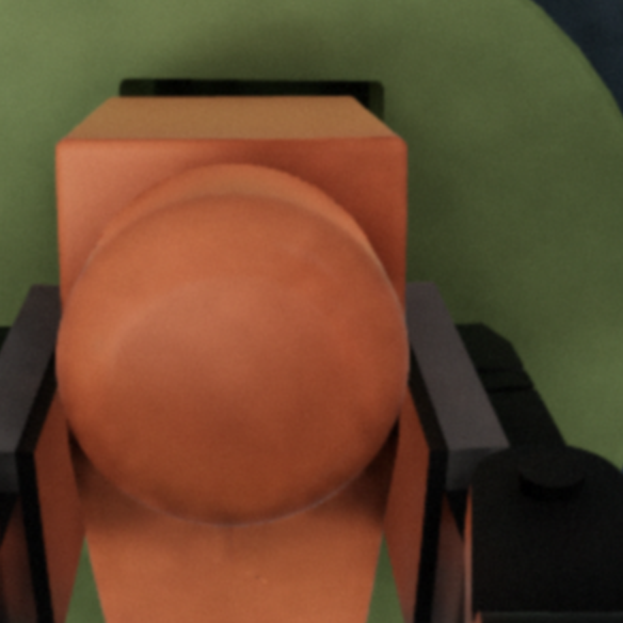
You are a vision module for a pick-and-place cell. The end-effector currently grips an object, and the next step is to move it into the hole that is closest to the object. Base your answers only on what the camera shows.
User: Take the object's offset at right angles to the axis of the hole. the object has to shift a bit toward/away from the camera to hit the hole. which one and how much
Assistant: toward, 0.9 mm

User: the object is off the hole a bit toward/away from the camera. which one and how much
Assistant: away, 0.9 mm

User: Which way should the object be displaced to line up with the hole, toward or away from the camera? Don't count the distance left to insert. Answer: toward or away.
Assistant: toward

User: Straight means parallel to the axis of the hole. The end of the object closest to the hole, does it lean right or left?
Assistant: It leans left.

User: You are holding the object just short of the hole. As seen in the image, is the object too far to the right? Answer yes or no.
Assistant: No

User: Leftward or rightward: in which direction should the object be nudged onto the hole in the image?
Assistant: Rightward

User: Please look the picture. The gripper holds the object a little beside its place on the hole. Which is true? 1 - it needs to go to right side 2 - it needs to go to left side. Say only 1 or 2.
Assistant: 1
